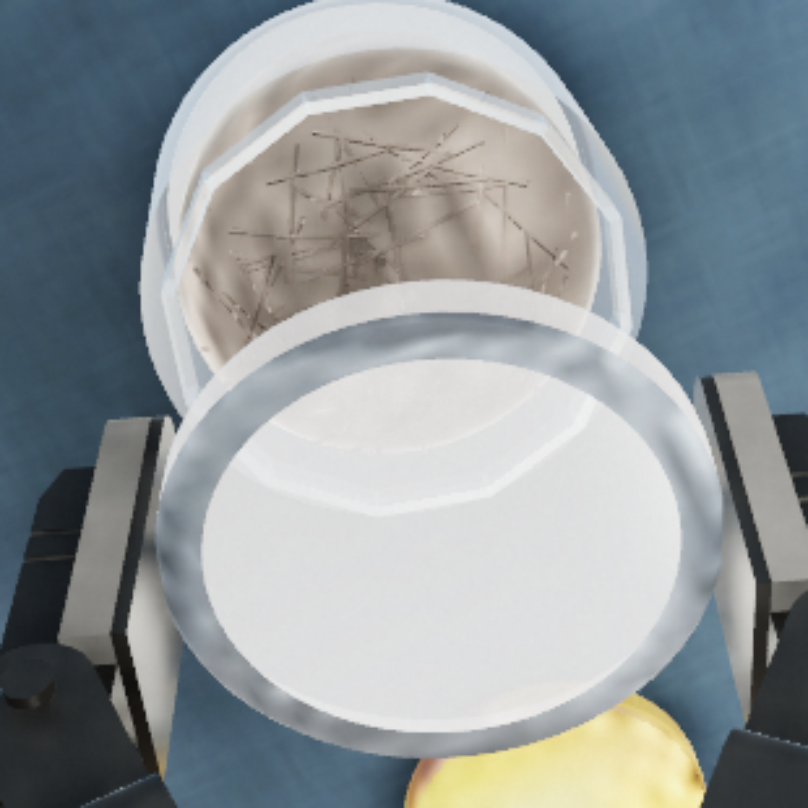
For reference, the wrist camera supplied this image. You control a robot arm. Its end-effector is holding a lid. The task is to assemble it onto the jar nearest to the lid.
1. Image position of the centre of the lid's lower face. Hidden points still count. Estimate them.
[441, 518]

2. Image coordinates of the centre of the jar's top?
[402, 311]

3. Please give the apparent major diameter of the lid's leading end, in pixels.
553 px

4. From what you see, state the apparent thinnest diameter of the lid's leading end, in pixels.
437 px

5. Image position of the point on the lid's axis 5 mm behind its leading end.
[443, 546]

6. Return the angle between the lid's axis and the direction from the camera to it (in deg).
38 degrees

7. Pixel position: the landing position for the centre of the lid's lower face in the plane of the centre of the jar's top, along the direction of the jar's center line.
[424, 441]

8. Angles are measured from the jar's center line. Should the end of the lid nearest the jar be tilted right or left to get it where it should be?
left

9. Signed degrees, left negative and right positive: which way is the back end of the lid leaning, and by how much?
-6°

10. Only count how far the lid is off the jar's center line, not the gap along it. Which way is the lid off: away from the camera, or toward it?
away

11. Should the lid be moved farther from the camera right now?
No

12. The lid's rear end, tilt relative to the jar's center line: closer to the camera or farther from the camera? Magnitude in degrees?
farther, 7 degrees

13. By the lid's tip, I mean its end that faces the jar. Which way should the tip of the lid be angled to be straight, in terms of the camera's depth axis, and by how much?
Away from the camera, 7°
